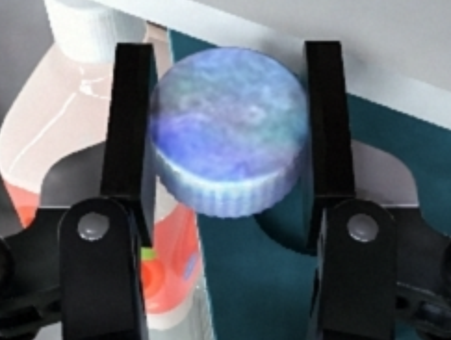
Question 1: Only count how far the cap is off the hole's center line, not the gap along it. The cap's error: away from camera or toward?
Toward the camera.
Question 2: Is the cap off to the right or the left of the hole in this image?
The left
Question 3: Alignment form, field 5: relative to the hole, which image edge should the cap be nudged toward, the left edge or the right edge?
Right edge
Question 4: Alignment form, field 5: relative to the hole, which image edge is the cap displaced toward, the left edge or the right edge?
Left edge
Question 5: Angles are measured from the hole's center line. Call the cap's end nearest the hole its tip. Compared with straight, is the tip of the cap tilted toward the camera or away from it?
The tip is tilted 7° away from the camera.
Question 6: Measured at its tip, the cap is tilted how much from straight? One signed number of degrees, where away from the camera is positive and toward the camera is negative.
+7°
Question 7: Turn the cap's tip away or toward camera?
toward
